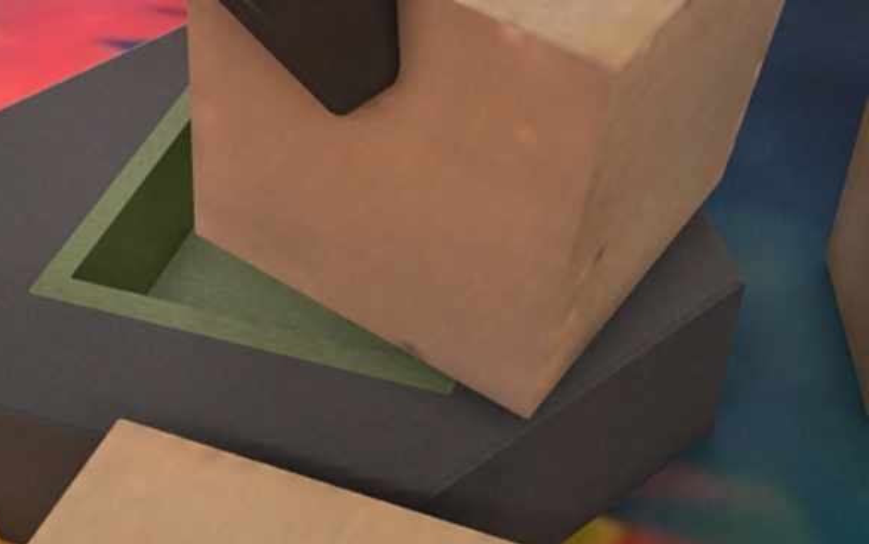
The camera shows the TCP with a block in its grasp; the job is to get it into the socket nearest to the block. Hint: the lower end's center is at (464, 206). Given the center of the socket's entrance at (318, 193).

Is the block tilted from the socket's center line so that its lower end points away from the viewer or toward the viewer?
away

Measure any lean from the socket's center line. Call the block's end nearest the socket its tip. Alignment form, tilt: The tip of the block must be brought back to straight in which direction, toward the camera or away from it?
The tip must be brought back 4° toward the camera.

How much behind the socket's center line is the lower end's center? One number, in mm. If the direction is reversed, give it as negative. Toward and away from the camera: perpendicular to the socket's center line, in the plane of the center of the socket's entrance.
-10.5

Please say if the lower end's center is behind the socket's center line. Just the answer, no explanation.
no

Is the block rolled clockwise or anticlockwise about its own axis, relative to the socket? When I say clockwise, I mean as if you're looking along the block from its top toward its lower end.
clockwise

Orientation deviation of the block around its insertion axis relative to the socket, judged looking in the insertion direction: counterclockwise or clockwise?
clockwise

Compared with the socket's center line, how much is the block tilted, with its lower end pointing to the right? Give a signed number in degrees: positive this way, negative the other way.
-6

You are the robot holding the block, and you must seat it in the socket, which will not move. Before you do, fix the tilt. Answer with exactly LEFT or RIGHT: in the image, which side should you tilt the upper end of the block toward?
LEFT

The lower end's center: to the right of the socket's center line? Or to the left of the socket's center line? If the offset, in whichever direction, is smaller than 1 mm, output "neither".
right
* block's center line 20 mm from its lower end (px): (482, 102)
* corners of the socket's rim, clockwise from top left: (232, 62), (544, 117), (429, 363), (69, 278)
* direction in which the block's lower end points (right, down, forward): [-0.03, 0.65, 0.76]
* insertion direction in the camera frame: [0.07, 0.70, 0.71]
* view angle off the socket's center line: 52°
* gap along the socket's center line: 4.9 mm
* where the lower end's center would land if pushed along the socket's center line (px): (464, 231)
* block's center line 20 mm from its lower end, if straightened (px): (467, 96)
